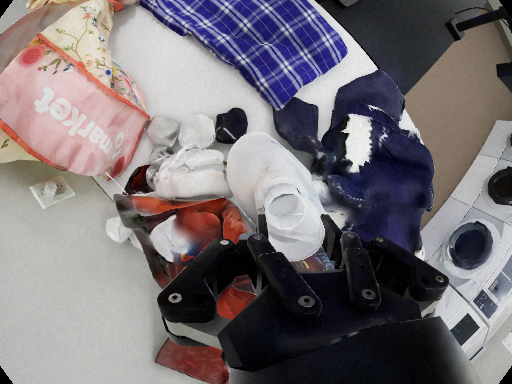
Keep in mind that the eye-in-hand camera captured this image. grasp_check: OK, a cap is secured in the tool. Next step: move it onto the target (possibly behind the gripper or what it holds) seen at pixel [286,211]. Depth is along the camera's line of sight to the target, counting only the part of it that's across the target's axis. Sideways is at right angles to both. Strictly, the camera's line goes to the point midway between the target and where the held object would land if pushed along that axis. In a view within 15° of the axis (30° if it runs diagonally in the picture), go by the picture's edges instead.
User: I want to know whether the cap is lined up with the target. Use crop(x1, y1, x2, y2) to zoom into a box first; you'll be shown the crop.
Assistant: crop(230, 150, 330, 250)
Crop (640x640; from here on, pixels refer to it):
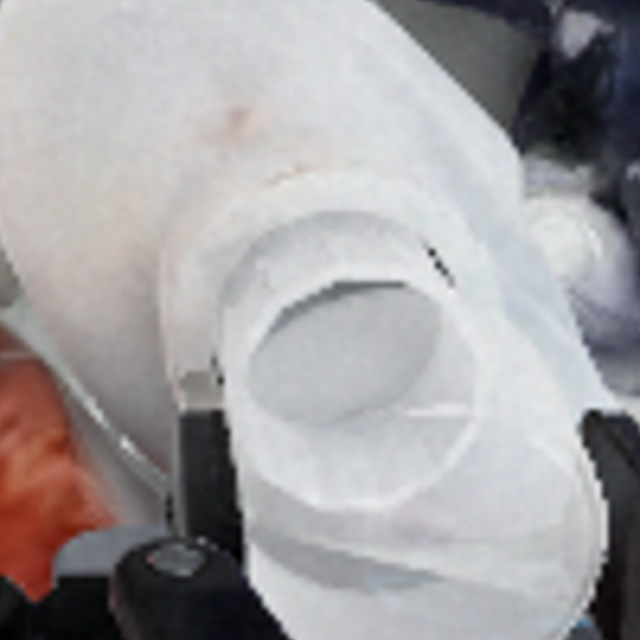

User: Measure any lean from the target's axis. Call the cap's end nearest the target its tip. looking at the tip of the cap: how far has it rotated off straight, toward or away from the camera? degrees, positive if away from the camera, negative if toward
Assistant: -5.9°

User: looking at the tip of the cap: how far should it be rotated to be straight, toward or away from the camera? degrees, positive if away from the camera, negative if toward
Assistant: +5.9°

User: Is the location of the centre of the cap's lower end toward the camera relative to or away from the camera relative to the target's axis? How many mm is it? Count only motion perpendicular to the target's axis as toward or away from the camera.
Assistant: 3.6 mm toward

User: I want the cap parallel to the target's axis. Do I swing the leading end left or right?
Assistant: left
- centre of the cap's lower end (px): (390, 453)
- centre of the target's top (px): (362, 391)
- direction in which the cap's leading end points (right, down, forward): [0.00, -0.39, 0.92]
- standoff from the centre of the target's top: 30.4 mm
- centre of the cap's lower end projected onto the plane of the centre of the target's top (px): (354, 371)
